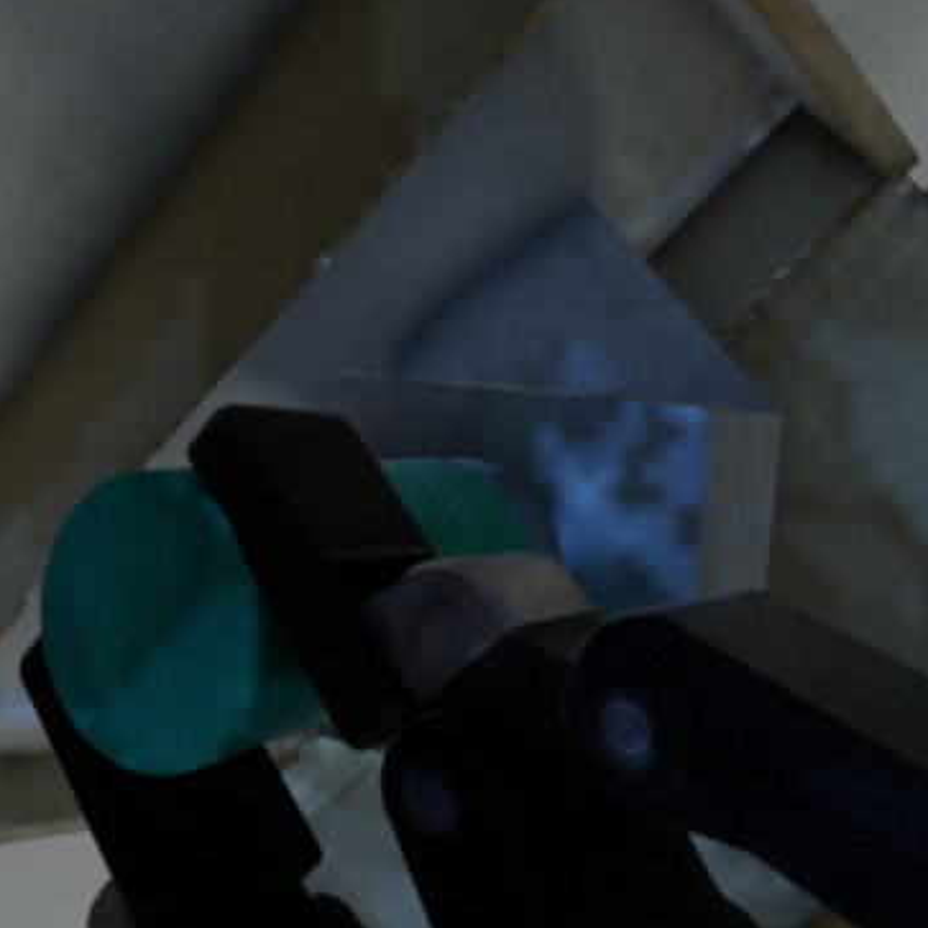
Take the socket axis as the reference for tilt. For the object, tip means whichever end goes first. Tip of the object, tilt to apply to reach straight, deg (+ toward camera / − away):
-3°
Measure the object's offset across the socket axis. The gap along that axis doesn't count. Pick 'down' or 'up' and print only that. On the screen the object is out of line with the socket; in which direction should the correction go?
down
